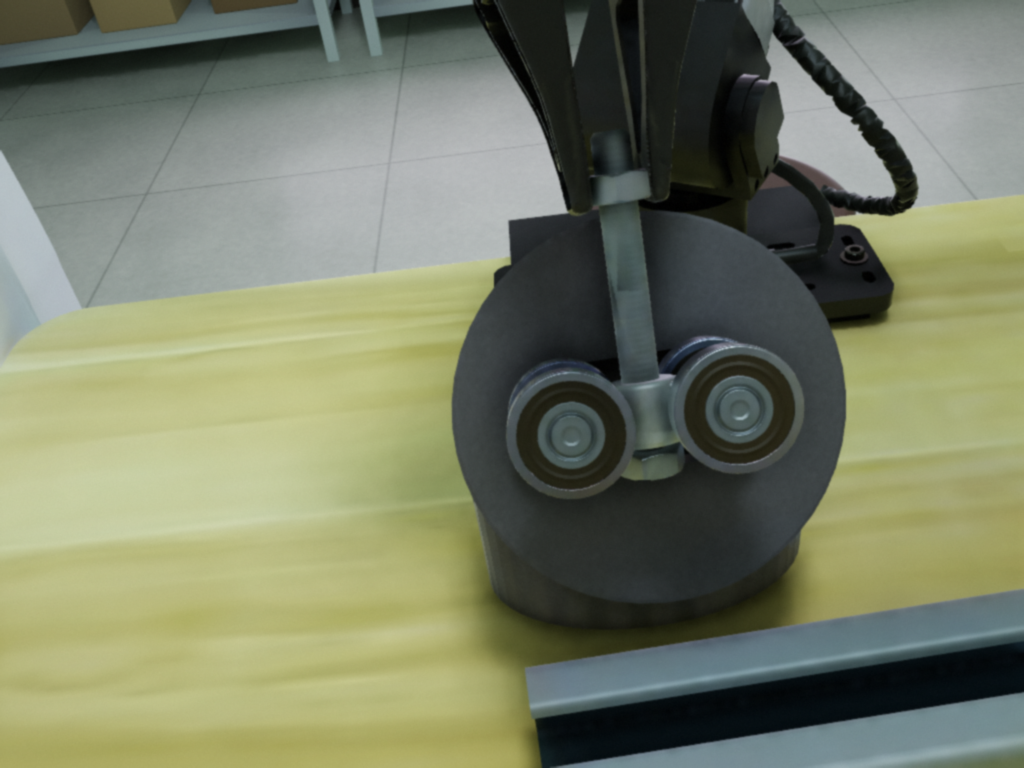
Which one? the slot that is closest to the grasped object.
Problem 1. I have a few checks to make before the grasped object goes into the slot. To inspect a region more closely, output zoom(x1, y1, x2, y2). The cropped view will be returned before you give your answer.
zoom(410, 110, 980, 680)
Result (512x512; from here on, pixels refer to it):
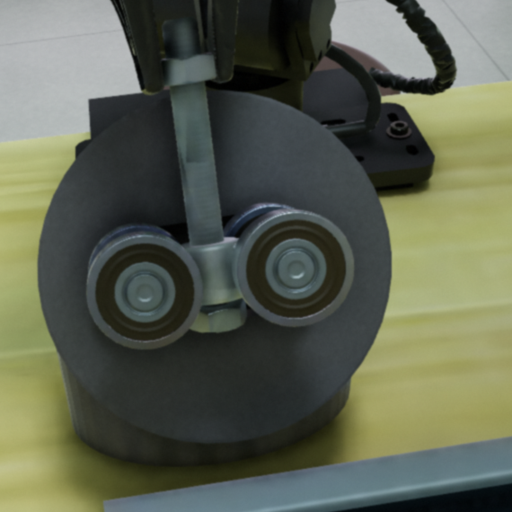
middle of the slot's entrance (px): [215, 270]

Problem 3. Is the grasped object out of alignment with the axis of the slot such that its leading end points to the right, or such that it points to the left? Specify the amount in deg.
right, 1 deg
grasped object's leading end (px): [202, 262]
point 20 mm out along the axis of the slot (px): [224, 277]

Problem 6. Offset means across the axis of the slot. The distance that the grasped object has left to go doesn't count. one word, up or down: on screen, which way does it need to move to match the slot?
down

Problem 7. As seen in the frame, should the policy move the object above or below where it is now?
Below
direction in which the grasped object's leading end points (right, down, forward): [0.01, -0.10, 0.99]

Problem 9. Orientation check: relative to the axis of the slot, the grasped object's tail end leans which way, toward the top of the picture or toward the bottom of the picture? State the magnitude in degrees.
down, 1 deg
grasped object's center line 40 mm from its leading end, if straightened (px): [220, 276]
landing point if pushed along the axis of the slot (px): [201, 261]
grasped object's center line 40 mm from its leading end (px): [217, 278]

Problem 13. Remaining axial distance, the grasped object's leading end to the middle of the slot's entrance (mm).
Unclear from nearly end-on: probably 0 to 20 mm. A look from the side would help.
